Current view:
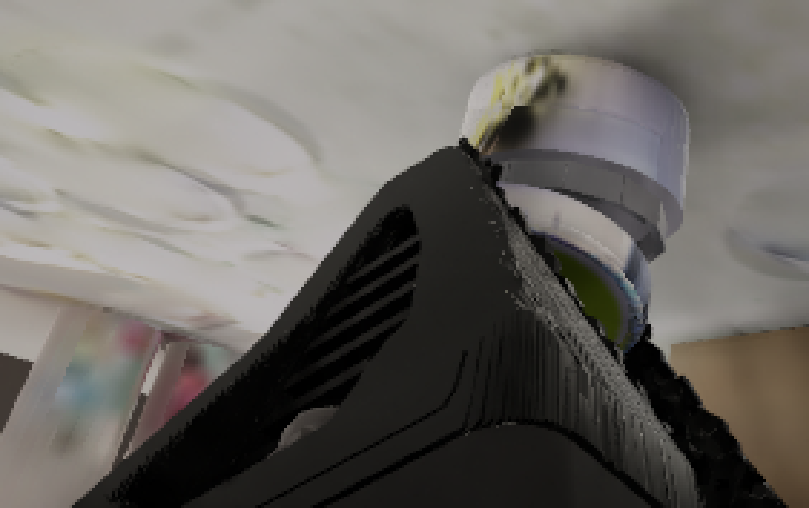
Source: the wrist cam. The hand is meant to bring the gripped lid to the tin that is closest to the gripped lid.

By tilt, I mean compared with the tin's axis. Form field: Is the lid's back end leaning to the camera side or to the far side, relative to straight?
The back end leans 17° to the camera side.
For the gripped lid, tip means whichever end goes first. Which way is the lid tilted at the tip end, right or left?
Right
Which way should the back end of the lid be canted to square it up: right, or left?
It should be canted right.
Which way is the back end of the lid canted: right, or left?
It's canted left.
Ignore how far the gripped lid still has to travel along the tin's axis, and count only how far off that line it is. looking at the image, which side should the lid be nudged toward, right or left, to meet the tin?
right
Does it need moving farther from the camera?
Yes.
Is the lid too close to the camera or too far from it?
Too close
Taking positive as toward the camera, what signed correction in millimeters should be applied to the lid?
-4.3 mm
